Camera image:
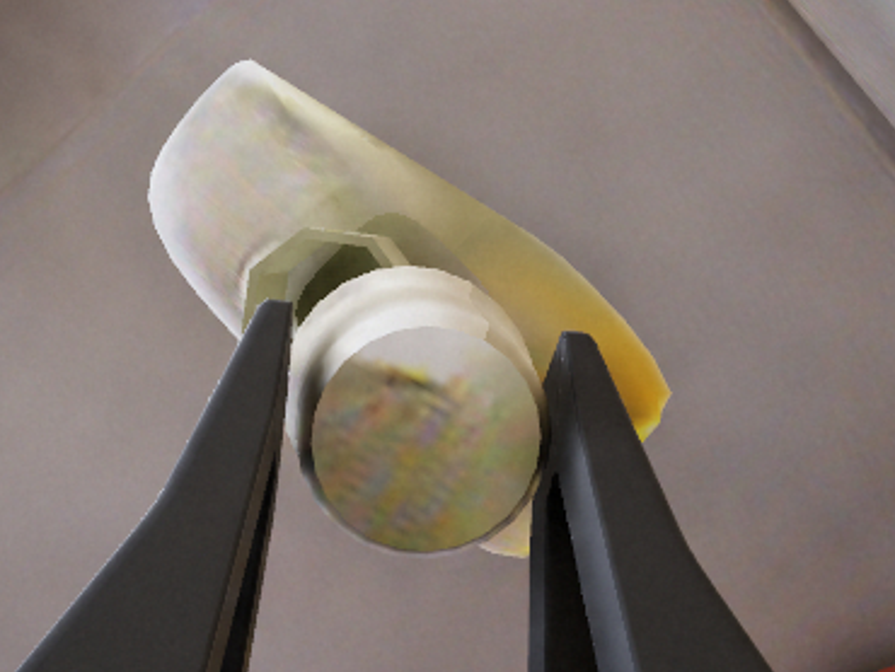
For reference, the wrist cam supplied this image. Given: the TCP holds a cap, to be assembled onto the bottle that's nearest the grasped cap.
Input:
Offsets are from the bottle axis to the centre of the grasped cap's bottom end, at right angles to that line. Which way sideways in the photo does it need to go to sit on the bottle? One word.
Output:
left
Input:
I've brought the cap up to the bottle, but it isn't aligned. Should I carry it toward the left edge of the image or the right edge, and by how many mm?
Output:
The left edge, 12.8 mm
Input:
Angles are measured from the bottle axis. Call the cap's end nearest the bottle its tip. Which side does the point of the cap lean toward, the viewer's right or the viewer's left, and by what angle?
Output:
The viewer's left, 9.9°
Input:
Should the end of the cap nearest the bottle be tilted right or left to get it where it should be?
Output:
right
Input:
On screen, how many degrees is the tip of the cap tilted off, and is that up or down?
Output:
3.9°, up
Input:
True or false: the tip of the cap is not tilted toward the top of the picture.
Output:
False
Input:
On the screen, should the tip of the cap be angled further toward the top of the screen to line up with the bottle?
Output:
No
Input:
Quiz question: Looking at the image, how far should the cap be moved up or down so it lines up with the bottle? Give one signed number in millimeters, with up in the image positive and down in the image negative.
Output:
+7.7 mm
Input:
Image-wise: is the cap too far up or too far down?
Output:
Too far down
